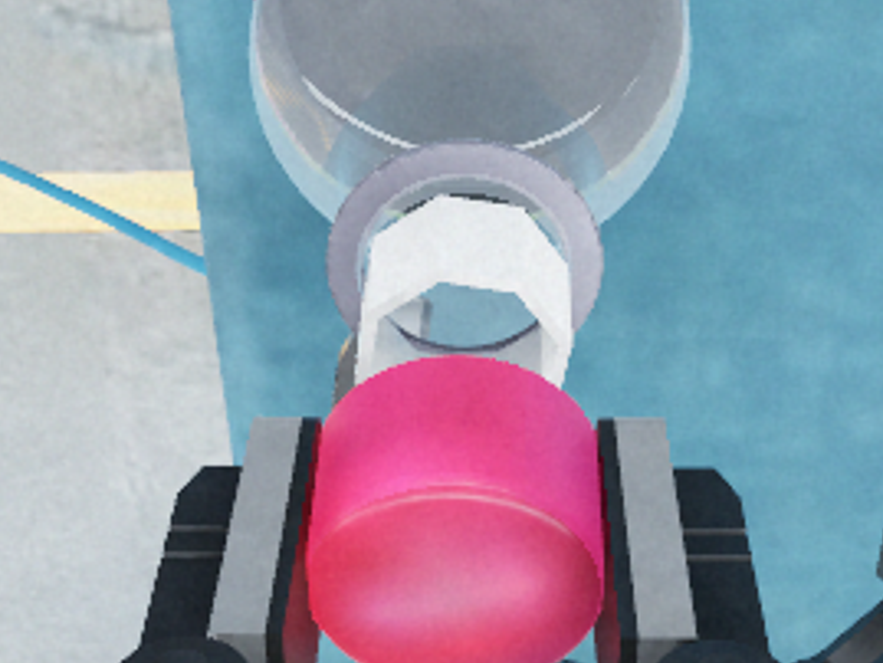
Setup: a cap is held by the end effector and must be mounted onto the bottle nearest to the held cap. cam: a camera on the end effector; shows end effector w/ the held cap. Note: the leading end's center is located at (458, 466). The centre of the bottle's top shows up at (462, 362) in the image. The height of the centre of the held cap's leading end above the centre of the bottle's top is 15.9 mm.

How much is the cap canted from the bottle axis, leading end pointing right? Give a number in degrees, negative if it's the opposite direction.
1
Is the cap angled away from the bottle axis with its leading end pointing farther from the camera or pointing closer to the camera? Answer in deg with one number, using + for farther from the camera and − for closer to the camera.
-5
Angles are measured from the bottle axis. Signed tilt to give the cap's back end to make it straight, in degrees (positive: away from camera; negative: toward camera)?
-5°
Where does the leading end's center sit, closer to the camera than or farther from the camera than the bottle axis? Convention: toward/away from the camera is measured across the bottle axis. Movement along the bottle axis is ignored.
Farther
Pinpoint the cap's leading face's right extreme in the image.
(601, 470)
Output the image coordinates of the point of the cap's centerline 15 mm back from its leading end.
(454, 568)
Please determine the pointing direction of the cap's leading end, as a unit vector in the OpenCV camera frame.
[0.06, -0.70, 0.71]
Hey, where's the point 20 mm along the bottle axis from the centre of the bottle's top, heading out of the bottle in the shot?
(459, 473)
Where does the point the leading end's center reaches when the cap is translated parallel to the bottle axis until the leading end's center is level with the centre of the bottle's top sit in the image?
(460, 379)
